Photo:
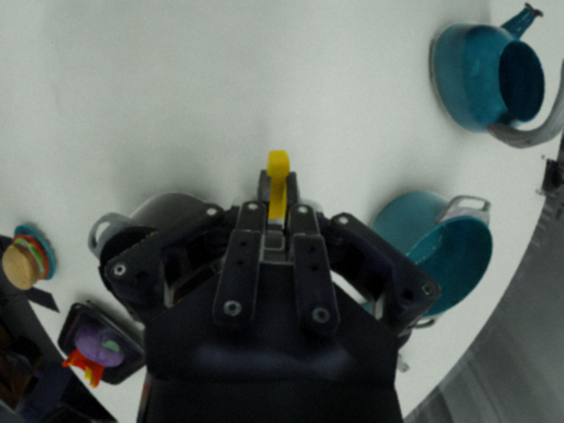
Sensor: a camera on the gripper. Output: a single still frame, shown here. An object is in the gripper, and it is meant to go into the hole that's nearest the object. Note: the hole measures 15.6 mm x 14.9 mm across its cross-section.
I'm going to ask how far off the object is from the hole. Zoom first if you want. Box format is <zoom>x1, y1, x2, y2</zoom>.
<zoom>210, 140, 330, 260</zoom>
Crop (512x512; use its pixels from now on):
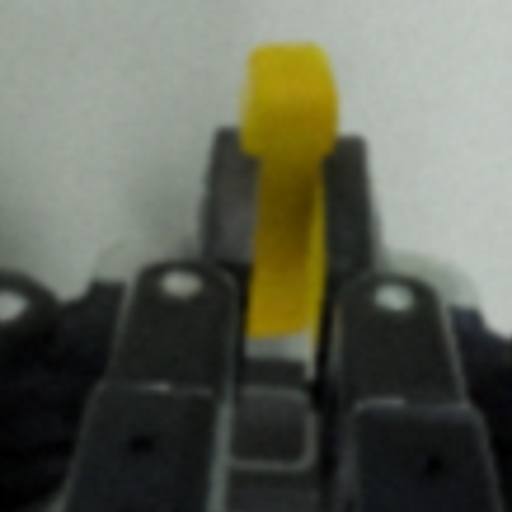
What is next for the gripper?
Tilt the object's rear end 2° further from the camera, pivoting on its leading end. Turn it 8° clockwise, as seen from its rear end. Shift the object 5.7 mm nearer to the camera. Then guide it straight in.
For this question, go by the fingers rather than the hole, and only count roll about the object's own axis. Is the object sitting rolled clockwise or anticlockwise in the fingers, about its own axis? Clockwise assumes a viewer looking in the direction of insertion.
Anticlockwise
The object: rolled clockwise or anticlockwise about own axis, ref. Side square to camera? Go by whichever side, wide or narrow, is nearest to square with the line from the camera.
Anticlockwise
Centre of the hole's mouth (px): x=263, y=427
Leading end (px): x=268, y=317
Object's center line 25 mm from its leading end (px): x=277, y=213
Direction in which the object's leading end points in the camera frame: [-0.08, 0.62, 0.78]
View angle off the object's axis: 38°
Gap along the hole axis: 23.8 mm
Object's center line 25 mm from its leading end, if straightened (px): x=275, y=208
